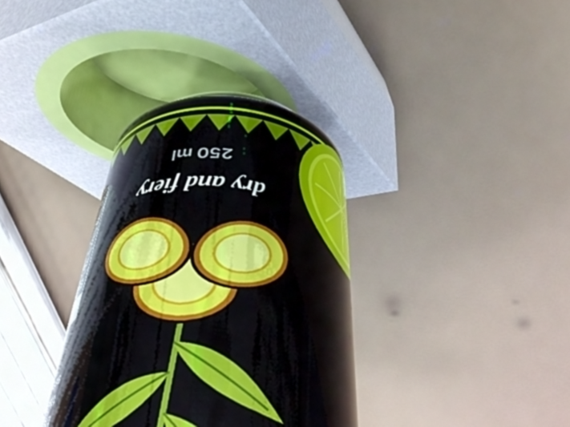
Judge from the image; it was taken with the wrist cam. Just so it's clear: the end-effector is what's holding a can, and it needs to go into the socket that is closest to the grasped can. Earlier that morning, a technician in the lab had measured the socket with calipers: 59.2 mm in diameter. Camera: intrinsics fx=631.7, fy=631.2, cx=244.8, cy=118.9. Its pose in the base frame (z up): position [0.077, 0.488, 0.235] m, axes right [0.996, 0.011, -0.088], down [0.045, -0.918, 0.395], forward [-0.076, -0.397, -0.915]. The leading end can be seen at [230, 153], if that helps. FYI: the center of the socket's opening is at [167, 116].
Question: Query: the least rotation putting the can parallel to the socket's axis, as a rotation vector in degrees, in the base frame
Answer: [10, -1, -1]

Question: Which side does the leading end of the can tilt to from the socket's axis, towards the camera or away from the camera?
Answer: away

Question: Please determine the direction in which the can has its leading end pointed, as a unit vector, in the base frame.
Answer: [-0.02, 0.41, -0.91]

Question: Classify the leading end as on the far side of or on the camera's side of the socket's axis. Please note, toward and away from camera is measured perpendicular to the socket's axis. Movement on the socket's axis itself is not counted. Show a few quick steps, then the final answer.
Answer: Leading end at [230, 153], socket at [167, 116]
Gap along the axis ≈ 13.3 mm
Pushed straight in, it lands at [235, 110]
Its miss has a component of 15.6 px towards the camera
Scale that way ≈ 1.96 px/mm
Offset = 15.6 / 1.96 = 8.0 mm
Answer: camera's side

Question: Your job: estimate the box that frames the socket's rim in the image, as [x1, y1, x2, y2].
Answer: [59, 48, 274, 167]

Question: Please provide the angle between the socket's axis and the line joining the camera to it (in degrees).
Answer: 58

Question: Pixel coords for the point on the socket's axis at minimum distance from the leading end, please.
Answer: [160, 158]
